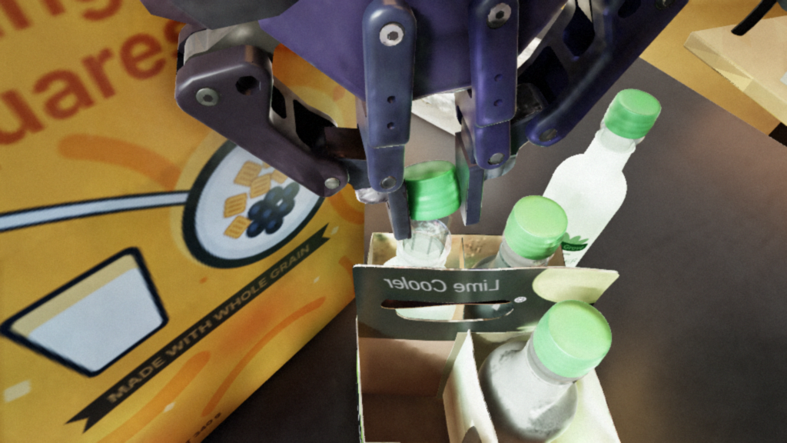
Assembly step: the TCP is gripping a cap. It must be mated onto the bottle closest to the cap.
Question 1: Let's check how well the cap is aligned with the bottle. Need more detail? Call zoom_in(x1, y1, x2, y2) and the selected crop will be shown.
zoom_in(380, 150, 490, 260)
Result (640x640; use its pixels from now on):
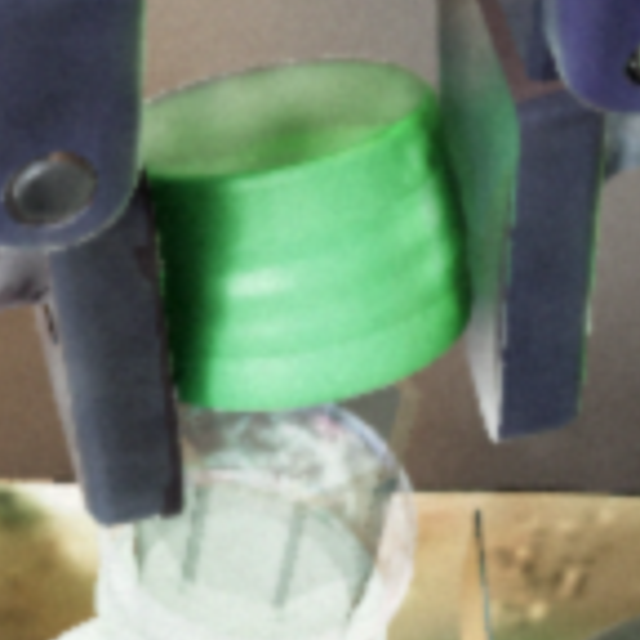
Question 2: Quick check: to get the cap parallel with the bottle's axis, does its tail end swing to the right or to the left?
right
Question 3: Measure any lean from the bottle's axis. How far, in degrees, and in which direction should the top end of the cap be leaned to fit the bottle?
20° to the right
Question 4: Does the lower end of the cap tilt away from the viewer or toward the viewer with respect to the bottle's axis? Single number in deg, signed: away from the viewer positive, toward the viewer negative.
-26
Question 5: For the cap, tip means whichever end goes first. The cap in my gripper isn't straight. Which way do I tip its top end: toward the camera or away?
Toward the camera.
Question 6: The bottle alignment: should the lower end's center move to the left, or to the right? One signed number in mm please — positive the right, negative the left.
-1
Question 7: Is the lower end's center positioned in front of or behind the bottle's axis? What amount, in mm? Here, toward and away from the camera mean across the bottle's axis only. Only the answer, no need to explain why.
0 mm
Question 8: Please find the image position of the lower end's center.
(303, 339)
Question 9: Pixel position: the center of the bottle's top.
(282, 399)
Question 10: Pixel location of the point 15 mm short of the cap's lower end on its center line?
(269, 145)
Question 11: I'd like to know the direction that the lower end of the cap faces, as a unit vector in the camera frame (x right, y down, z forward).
[0.20, 0.90, 0.40]
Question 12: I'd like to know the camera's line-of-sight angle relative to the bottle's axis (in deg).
38°
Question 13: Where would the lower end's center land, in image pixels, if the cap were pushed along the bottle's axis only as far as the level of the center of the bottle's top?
(290, 401)
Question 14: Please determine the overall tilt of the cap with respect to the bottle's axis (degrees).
32°
